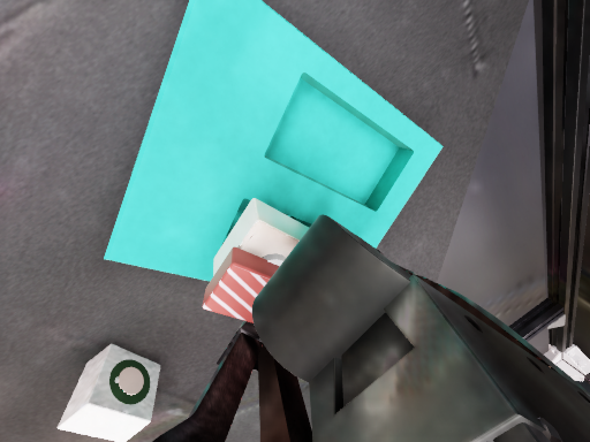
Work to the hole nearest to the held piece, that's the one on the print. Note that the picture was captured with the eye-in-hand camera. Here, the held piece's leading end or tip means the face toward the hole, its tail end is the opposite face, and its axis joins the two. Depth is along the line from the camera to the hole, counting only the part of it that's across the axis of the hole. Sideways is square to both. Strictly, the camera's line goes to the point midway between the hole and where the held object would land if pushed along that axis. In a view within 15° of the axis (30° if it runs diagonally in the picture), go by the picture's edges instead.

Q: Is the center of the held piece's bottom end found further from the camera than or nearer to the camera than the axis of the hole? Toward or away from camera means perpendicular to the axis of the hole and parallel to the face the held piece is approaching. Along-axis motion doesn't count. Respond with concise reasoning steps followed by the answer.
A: Leading end at [296, 257], hole at [291, 251]
Gap along the axis ≈ 12.0 mm
Pushed straight in, it lands at [289, 245]
Its miss has a component of 6.4 px nearer to the camera
Scale that way ≈ 1.49 px/mm
Offset = 6.4 / 1.49 = 4.3 mm
=> Nearer
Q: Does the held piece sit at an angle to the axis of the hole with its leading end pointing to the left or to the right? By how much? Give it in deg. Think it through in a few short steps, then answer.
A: Leading end at [296, 257]
10 mm back along its center line: [300, 270]
If it were straight, that would be at [303, 269]
The difference has a component of 2.8 px to the left
At about 2.15 px/mm, that's 2.8 / 2.15 = 1.3 mm
Its tail end leans asin(1.3 / 10) = 7° that way, so its leading end points to the right
=> 7 degrees right
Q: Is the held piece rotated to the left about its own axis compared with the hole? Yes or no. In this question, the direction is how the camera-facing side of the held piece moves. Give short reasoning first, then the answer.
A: Across its leading end, its midline runs from [276, 282] to [317, 230]
Matched to the hole, that would run from [279, 283] to [314, 229]
So it's rolled about 6° to the right
=> No
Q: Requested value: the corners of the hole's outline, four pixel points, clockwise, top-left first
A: [243, 197], [357, 241], [326, 291], [212, 263]
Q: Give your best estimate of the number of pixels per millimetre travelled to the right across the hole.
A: 1.8
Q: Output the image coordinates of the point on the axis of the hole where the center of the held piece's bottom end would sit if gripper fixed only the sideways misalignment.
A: [298, 264]
